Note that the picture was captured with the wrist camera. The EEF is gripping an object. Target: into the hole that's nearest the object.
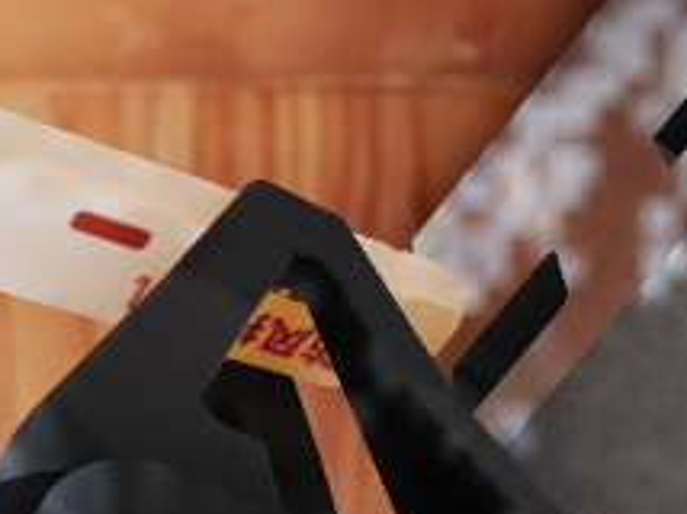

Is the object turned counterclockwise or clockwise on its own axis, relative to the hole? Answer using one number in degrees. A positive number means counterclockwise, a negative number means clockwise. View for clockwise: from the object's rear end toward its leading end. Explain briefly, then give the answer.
Across its leading end, its midline runs from [390, 380] to [463, 292]
Matched to the hole, that would run from [392, 388] to [460, 284]
So it's rolled about 9° clockwise
Answer: -9

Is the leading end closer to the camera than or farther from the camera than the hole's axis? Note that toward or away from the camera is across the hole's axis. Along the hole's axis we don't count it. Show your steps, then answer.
Leading end at [426, 337], hole at [507, 336]
Gap along the axis ≈ 5.6 mm
Pushed straight in, it lands at [458, 358]
Its miss has a component of 31.2 px farther from the camera
Scale that way ≈ 2.92 px/mm
Offset = 31.2 / 2.92 = 10.7 mm
Answer: farther

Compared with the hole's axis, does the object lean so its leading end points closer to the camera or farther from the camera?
farther

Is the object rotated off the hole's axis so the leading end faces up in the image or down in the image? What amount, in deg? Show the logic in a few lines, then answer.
Leading end at [426, 337]
50 mm back along its center line: [102, 232]
If it were straight, that would be at [130, 140]
The difference has a component of 88.2 px down in the image
At about 8.05 px/mm, that's 88.2 / 8.05 = 11.0 mm
Its rear end leans asin(11.0 / 50) = 13° that way, so its leading end points up in the image
Answer: 13° up

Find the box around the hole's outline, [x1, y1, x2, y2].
[449, 245, 570, 432]

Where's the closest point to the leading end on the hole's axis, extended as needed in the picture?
[473, 314]
